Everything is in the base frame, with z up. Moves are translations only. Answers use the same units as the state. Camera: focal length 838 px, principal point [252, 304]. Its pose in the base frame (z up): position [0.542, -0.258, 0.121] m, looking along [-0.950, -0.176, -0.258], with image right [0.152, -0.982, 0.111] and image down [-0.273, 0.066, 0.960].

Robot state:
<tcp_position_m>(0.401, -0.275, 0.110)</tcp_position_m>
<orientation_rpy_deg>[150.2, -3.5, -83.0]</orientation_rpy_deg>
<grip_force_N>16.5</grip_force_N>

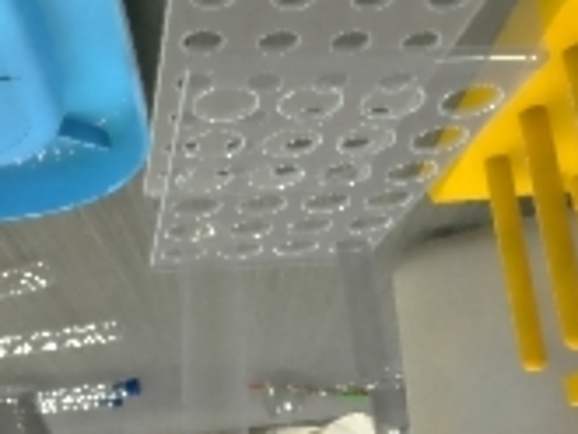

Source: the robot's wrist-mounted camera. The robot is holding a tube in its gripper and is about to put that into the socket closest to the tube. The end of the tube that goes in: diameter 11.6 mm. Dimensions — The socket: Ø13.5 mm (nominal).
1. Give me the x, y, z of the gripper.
(0.401, -0.275, 0.110)

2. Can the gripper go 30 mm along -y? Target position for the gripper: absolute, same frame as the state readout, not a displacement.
(0.401, -0.305, 0.110)
